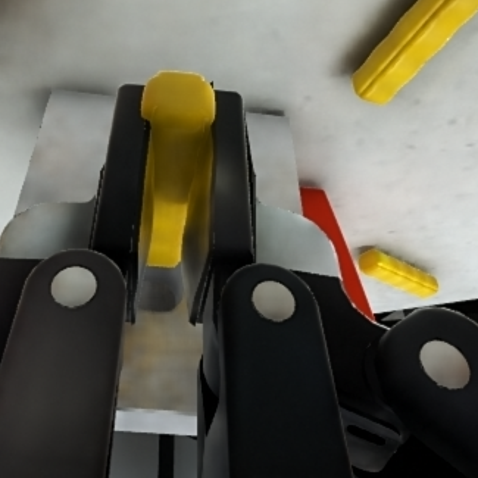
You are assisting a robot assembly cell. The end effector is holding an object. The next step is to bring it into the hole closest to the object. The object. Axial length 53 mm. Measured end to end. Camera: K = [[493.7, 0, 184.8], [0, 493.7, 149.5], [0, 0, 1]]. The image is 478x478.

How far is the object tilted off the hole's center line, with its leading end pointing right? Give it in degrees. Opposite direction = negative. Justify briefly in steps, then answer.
Leading end at x=160, y=245
50 mm back along its center line: x=180, y=102
If it were straight, that would be at x=188, y=102
The difference has a component of 7.9 px left
At about 5.82 px/mm, that's 7.9 / 5.82 = 1.4 mm
Its rear end leans asin(1.4 / 50) = 2° that way, so its leading end points right
Answer: 2
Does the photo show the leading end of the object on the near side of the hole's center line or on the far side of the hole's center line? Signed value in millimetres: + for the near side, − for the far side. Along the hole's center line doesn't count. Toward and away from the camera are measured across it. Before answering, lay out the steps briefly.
Leading end at x=160, y=245, hole at x=154, y=281
Gap along the axis ≈ 8.6 mm
Pushed straight in, it lands at x=157, y=261
Its miss has a component of 20.0 px to the far side
Scale that way ≈ 3.57 px/mm
Offset = 20.0 / 3.57 = 5.6 mm
Answer: -5.6
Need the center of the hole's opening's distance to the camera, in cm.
13.0 cm
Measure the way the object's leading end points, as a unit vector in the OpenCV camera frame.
[-0.11, 0.64, 0.76]
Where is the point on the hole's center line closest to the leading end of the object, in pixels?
x=157, y=265
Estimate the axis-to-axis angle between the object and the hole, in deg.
2°
